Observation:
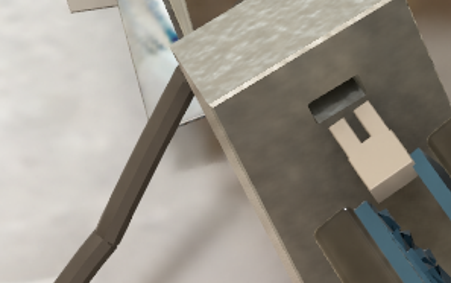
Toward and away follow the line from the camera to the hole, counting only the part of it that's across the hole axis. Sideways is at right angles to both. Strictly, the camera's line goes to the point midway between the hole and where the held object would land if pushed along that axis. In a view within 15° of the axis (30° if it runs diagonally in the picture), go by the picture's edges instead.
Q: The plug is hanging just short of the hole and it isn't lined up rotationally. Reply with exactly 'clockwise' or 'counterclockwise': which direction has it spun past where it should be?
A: counterclockwise
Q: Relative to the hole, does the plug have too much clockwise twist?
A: No.
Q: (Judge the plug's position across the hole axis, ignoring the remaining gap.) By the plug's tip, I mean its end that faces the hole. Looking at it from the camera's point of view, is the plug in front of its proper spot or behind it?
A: behind
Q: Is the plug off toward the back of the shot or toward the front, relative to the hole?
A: Toward the back
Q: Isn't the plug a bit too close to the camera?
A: No
